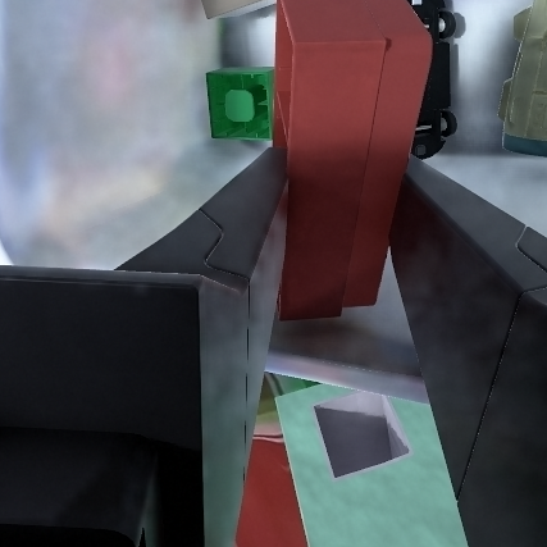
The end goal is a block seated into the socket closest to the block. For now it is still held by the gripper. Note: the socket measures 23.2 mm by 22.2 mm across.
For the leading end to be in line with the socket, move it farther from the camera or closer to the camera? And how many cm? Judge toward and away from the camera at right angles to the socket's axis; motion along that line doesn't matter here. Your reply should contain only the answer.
farther, 0.7 cm

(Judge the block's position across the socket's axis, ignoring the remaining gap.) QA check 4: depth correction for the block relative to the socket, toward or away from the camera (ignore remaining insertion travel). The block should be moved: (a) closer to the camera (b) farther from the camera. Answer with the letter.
b

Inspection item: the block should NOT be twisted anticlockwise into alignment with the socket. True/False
False

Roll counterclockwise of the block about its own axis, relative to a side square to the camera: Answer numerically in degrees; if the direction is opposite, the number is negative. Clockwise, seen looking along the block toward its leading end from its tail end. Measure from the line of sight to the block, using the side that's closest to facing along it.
15

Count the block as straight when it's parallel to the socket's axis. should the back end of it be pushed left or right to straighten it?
left

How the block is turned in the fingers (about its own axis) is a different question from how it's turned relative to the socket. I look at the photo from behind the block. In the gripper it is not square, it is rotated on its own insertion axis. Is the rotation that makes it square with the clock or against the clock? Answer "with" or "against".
with

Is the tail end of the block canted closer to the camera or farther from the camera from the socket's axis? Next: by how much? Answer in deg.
closer, 10 degrees

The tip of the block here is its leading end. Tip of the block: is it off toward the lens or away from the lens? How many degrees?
Away from the lens, 10°
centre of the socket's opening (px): x=359, y=428
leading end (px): x=318, y=277
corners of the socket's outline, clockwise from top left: x=313, y=406, x=381, y=385, x=410, y=454, x=334, y=478
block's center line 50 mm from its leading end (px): x=340, y=96
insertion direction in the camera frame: [0.19, 0.87, 0.46]
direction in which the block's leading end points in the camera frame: [-0.02, 0.79, 0.61]

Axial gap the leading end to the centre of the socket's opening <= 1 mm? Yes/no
no
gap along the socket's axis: 6.7 cm
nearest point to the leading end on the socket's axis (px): x=328, y=255
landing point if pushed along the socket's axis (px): x=353, y=452
